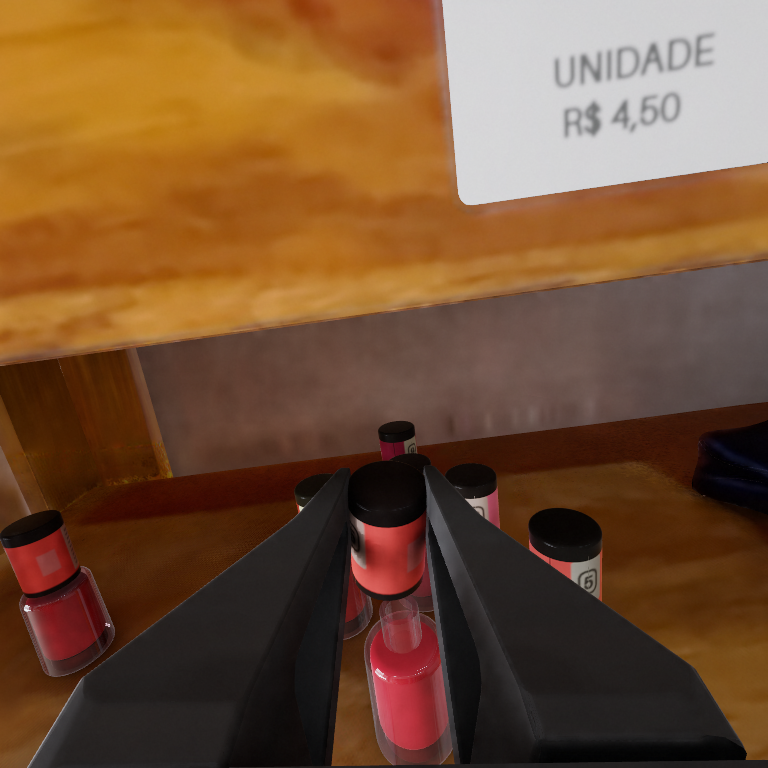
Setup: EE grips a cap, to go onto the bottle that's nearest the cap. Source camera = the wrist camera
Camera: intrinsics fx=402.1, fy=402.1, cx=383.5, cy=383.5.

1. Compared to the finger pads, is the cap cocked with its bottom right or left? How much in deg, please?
Left, 1°
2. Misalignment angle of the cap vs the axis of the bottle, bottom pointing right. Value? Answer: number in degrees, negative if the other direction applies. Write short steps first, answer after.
Bottom at (388, 568)
30 mm back along its center line: (387, 487)
If it were straight, that would be at (374, 478)
The difference has a component of 11.2 px right
At about 3.63 px/mm, that's 11.2 / 3.63 = 3.1 mm
Its rear end leans asin(3.1 / 30) = 6° that way, so its bottom points left
=> -6
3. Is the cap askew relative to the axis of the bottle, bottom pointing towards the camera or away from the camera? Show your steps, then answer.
Bottom at (388, 568)
30 mm back along its center line: (387, 487)
If it were straight, that would be at (374, 478)
The difference has a component of 9.1 px towards the camera
At about 1.74 px/mm, that's 9.1 / 1.74 = 5.2 mm
Its rear end leans asin(5.2 / 30) = 10° that way, so its bottom points away from the camera
=> Away
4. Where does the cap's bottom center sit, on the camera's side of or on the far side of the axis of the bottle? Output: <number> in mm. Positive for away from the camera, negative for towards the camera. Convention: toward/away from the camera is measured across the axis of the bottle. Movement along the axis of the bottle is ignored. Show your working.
Bottom at (388, 568), bottle at (398, 608)
Gap along the axis ≈ 21.9 mm
Pushed straight on, it lands at (397, 627)
Its miss has a component of 18.6 px towards the camera
Scale that way ≈ 2.5 px/mm
Offset = 18.6 / 2.5 = 7.4 mm
=> -7.4
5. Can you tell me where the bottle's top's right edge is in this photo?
(418, 604)
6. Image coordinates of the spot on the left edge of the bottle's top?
(379, 612)
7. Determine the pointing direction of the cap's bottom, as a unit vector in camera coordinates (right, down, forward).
[0.01, 0.91, 0.41]
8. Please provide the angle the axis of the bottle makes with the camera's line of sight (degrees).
47°
